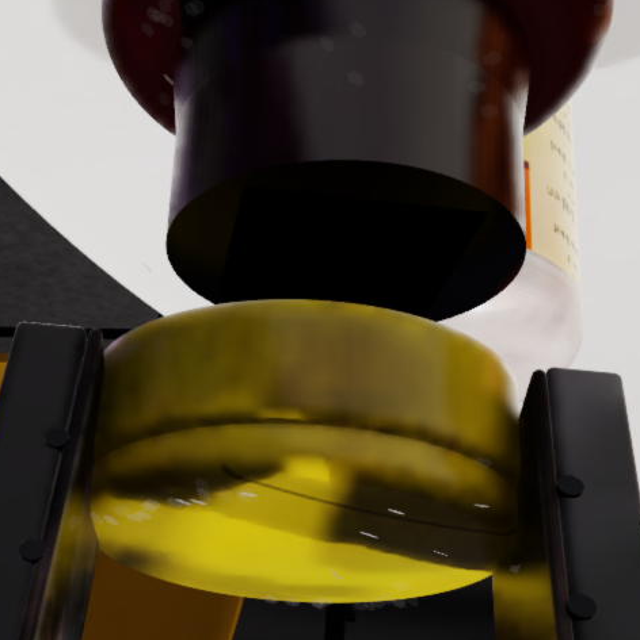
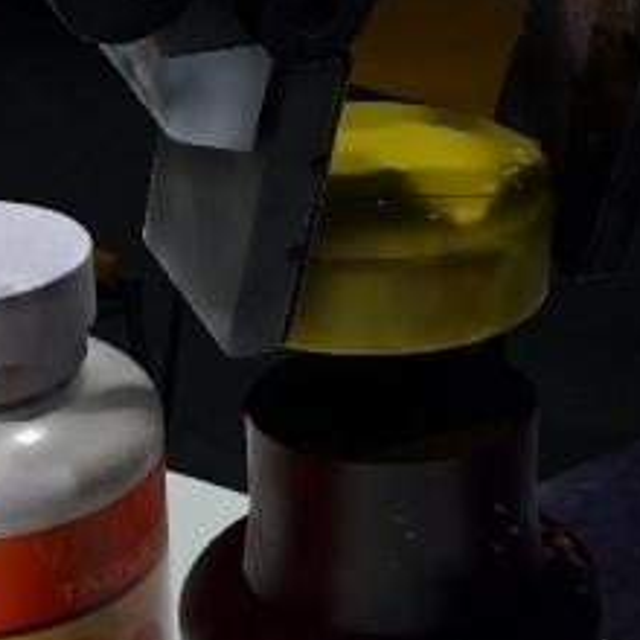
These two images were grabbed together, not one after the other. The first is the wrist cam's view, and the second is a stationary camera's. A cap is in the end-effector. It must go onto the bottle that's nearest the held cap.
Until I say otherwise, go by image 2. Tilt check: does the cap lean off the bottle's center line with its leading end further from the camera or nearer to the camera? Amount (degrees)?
further, 1°
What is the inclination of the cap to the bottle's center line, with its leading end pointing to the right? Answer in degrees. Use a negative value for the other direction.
0
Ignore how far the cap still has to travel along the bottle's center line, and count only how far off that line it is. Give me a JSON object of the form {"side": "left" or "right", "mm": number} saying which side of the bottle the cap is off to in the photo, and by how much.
{"side": "left", "mm": 2.0}
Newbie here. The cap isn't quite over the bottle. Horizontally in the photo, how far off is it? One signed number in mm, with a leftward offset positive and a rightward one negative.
+2.0 mm
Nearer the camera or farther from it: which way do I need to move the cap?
Nearer the camera.
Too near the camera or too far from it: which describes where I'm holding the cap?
Too far from it.
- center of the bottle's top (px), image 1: (342, 257)
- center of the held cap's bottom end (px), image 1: (300, 397)
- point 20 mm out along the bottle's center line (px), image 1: (335, 460)
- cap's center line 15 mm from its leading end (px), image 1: (294, 548)
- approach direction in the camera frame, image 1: [0.09, -0.92, 0.39]
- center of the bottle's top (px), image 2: (392, 398)
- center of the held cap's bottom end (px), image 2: (373, 280)
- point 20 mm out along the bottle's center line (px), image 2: (390, 232)
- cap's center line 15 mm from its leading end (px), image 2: (372, 156)
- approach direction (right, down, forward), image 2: [-0.02, 0.92, 0.40]
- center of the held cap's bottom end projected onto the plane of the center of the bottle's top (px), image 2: (374, 366)
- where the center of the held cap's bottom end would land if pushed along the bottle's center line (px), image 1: (305, 296)
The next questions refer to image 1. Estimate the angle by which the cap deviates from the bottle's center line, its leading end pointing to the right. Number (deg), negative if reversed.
0
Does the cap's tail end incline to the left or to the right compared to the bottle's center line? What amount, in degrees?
0°
